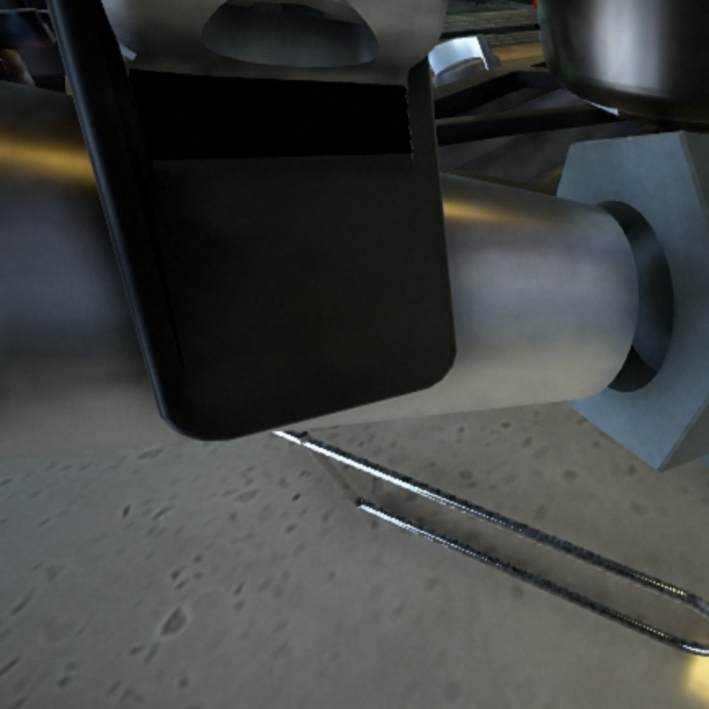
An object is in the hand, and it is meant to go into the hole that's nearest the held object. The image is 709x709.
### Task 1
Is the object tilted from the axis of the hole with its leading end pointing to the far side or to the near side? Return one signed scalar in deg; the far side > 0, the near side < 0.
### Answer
5
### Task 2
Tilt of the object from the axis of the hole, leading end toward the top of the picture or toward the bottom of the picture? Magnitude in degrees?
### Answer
7° down
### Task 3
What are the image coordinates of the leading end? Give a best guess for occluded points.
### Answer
(574, 301)
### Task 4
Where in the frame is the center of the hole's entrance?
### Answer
(610, 298)
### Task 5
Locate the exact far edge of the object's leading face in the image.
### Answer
(526, 305)
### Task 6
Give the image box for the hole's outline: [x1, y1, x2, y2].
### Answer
[564, 200, 674, 392]
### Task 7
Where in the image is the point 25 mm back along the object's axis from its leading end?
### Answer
(412, 293)
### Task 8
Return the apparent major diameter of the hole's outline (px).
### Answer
192
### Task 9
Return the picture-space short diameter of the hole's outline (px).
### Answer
108
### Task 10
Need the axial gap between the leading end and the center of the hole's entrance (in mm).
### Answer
6.7
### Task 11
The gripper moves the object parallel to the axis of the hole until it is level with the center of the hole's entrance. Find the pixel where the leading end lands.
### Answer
(609, 297)
